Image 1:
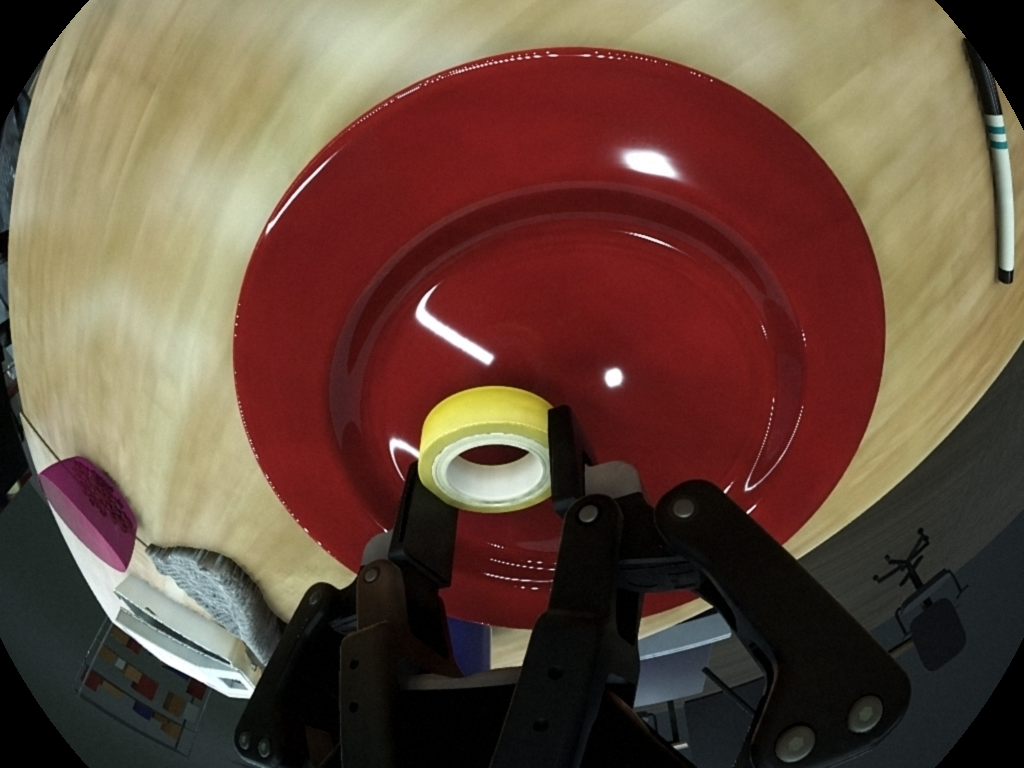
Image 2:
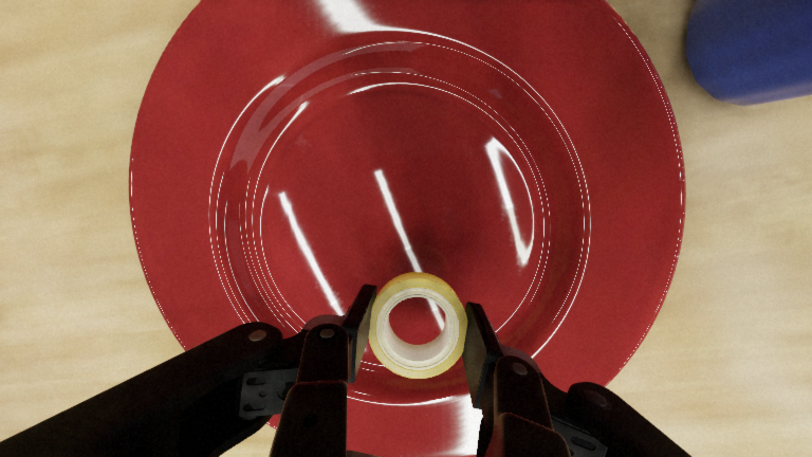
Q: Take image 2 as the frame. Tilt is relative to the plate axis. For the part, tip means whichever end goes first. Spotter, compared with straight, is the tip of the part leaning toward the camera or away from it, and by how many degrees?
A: Away from the camera, 11°

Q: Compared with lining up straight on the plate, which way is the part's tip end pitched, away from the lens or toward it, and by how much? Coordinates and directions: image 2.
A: Away from the lens, 11°

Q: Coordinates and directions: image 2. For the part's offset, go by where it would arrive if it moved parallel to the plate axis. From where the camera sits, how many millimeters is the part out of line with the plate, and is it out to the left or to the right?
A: 19.2 mm, to the right

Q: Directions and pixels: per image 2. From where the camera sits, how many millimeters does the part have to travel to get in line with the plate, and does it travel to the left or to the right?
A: 19.2 mm, to the left

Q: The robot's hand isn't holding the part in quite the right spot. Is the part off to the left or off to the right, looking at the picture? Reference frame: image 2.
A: It's off to the right.

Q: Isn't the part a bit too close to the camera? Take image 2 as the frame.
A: No
